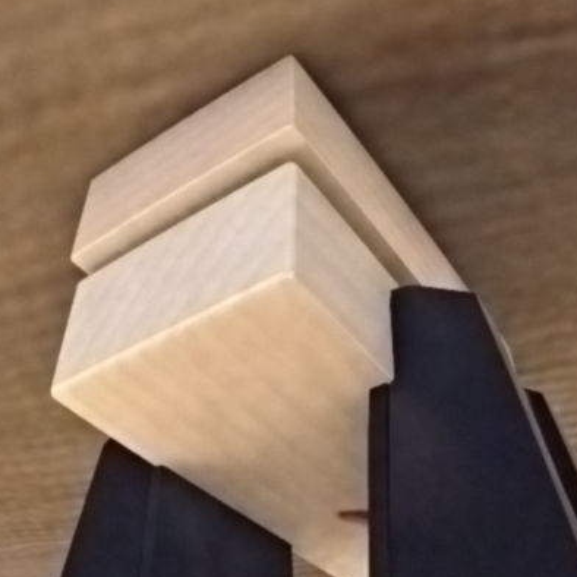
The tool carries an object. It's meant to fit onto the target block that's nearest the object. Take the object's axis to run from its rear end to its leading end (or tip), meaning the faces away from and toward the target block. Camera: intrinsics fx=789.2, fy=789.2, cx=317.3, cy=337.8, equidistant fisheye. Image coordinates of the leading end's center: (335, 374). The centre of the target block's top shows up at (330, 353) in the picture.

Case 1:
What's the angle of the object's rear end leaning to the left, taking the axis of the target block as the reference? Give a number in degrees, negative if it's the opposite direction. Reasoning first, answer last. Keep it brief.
Leading end at (335, 374)
10 mm back along its center line: (337, 443)
If it were straight, that would be at (339, 443)
The difference has a component of 2.2 px to the left
At about 8.73 px/mm, that's 2.2 / 8.73 = 0.3 mm
Its rear end leans asin(0.3 / 10) = 2° that way, so its leading end points to the right
Answer: 2

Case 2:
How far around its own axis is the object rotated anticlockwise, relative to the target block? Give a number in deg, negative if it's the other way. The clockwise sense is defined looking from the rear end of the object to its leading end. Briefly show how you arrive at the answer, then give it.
Across its leading end, its midline runs from (241, 413) to (440, 331)
Matched to the target block, that would run from (241, 413) to (440, 331)
So it's rolled about 0°
Answer: 0

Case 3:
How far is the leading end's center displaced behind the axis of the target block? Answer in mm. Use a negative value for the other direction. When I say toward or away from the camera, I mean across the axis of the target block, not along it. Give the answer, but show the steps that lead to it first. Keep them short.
Leading end at (335, 374), target block at (330, 353)
Gap along the axis ≈ 1.9 mm
Pushed straight on, it lands at (334, 362)
Its miss has a component of 9.7 px away from the viewer
Scale that way ≈ 5.15 px/mm
Offset = 9.7 / 5.15 = 1.9 mm
Answer: 1.9

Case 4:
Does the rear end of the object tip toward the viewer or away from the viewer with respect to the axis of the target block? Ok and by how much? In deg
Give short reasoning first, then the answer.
Leading end at (335, 374)
10 mm back along its center line: (337, 443)
If it were straight, that would be at (339, 443)
The difference has a component of 0.1 px away from the viewer
At about 4.75 px/mm, that's 0.1 / 4.75 = 0.0 mm
Its rear end leans asin(0.0 / 10) = 0° that way
Answer: 0 degrees

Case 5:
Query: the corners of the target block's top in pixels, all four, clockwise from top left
(66, 262), (293, 123), (532, 422), (352, 488)

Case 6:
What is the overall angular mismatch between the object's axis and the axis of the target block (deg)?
1
